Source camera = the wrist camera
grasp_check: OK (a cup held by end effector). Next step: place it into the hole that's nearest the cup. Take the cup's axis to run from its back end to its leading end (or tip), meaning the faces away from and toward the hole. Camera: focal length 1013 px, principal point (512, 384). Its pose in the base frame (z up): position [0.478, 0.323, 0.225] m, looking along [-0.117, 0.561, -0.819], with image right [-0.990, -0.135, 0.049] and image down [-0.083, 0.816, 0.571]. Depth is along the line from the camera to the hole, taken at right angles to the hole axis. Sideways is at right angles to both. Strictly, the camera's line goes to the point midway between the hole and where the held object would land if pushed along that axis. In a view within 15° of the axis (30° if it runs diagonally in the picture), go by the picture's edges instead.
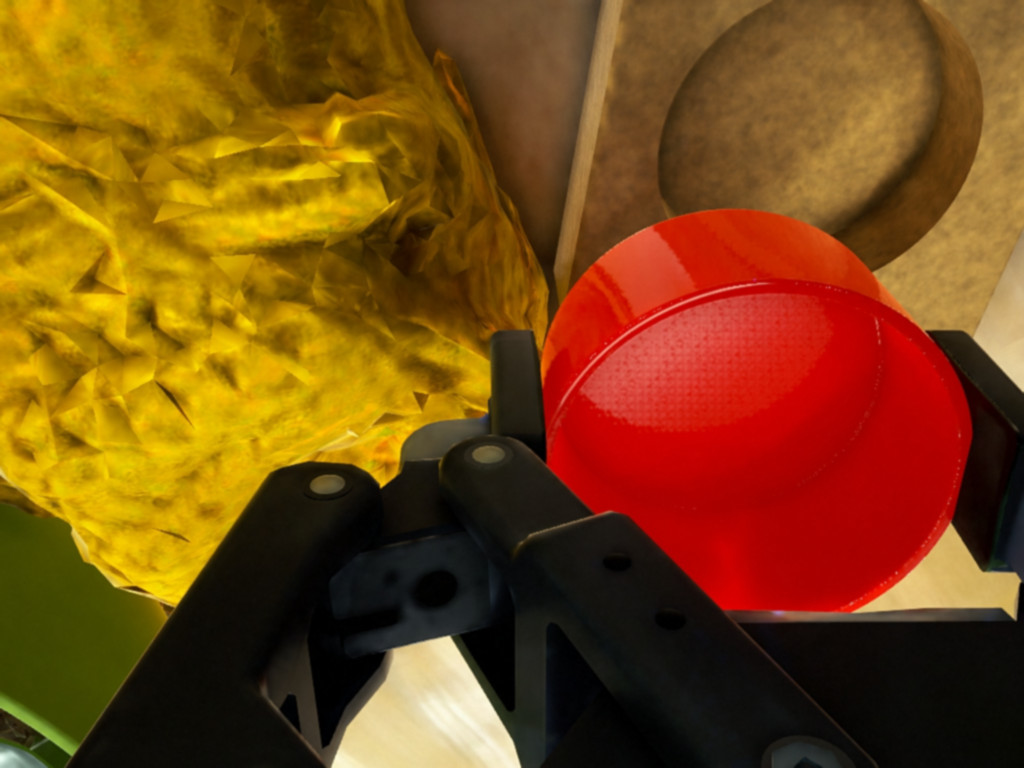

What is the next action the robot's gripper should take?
Swing the cup's back end 7.0 degrees away from the camera, pivoting on its leading end. Move the cup 35 mm right and 6 mm towards the camera. Then push it straight in.

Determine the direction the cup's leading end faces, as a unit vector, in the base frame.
[-0.08, 0.10, -0.99]

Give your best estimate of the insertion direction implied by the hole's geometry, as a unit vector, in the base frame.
[0.00, 0.00, -1.00]

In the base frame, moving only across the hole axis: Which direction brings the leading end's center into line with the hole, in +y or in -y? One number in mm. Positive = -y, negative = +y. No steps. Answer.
27

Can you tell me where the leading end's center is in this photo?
(714, 371)

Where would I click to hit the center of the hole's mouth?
(818, 151)

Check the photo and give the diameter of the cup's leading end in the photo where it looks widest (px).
352 px

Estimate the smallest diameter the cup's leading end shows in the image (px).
300 px

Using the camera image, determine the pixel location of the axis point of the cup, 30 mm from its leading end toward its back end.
(747, 467)

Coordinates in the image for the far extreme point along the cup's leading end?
(788, 492)

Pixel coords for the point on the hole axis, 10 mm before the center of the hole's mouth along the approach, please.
(835, 172)

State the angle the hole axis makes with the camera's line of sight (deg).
29.0 degrees

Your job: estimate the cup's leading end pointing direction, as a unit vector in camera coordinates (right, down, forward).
[0.01, -0.48, 0.88]

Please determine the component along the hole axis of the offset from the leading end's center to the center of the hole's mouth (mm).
39 mm

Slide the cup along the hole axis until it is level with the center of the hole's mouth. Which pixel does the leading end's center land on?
(674, 265)

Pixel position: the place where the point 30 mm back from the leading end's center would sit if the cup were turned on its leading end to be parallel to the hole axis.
(757, 484)

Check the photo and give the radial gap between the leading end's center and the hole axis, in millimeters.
35 mm
